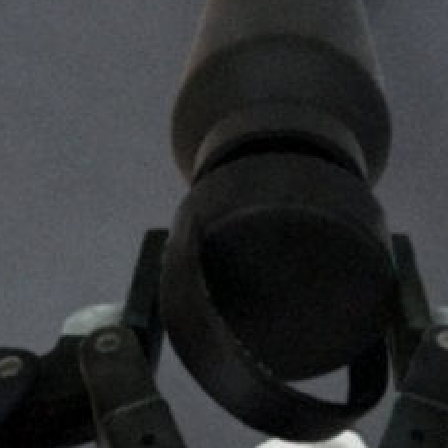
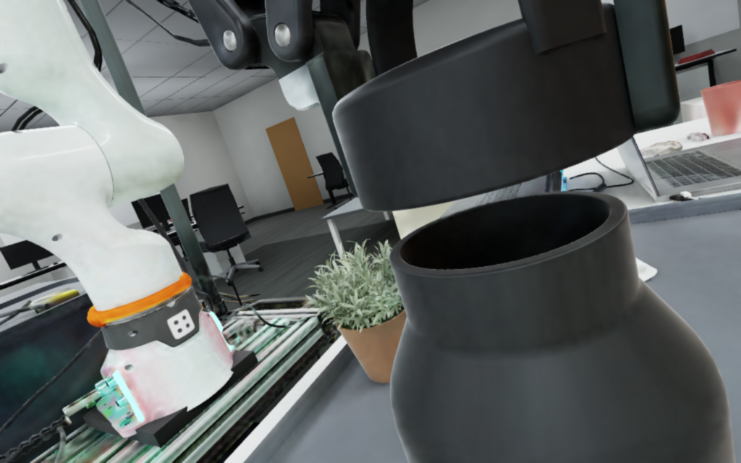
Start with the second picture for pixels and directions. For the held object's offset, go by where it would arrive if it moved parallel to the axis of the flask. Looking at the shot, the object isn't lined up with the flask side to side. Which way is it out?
Right
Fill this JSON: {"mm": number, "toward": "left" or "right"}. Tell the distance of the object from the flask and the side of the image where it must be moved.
{"mm": 0.7, "toward": "left"}
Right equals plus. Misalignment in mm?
0.7 mm
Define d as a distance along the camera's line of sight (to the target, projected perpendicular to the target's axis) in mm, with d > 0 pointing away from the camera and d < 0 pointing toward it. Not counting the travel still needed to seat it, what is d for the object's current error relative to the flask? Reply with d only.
3.4
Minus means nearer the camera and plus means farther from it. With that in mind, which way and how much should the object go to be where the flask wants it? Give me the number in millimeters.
-3.4 mm
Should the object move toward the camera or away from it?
toward
